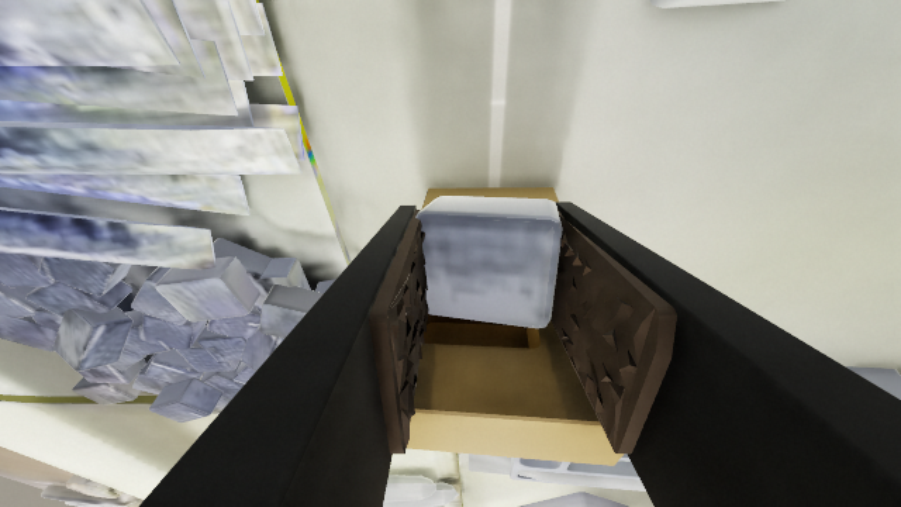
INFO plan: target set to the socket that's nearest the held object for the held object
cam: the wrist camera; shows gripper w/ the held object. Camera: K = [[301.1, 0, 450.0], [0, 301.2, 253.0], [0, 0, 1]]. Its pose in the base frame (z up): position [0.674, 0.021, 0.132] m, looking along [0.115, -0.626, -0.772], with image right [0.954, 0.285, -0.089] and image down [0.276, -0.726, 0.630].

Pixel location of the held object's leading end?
[486, 304]
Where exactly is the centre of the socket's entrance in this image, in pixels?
[474, 315]
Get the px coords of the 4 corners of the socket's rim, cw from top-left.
[420, 288], [532, 291], [541, 349], [407, 342]
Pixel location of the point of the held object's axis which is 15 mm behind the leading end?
[487, 253]
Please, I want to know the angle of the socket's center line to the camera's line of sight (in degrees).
39
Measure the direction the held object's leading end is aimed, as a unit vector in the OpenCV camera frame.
[0.03, 0.92, 0.40]
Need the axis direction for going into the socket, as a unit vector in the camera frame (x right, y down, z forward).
[0.05, 0.78, 0.63]
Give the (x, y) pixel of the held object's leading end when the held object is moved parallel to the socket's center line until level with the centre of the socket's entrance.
[486, 315]
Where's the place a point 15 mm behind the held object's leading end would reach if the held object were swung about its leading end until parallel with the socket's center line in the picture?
[487, 262]
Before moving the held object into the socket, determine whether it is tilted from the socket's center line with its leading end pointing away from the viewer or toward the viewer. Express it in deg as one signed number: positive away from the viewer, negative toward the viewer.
-15
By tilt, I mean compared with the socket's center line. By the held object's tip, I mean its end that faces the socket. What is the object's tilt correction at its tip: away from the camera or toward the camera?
The tip needs 15° away from the camera.
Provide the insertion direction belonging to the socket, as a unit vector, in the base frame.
[0.34, -0.94, 0.00]
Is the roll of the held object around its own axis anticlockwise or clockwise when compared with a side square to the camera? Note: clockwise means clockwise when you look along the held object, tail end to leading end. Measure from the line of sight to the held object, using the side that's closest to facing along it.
Clockwise
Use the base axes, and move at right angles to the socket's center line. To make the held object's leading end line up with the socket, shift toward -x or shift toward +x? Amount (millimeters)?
3.1 mm -x
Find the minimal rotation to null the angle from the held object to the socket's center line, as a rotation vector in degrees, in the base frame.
[15, 5, 0]
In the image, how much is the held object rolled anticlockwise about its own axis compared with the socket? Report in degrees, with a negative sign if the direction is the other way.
-9
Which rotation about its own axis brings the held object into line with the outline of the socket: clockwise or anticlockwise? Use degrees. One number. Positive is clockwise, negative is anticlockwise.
-9
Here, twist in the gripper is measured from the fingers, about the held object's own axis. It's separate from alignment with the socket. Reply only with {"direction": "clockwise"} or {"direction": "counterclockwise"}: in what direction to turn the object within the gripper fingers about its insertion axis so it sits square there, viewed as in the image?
{"direction": "counterclockwise"}
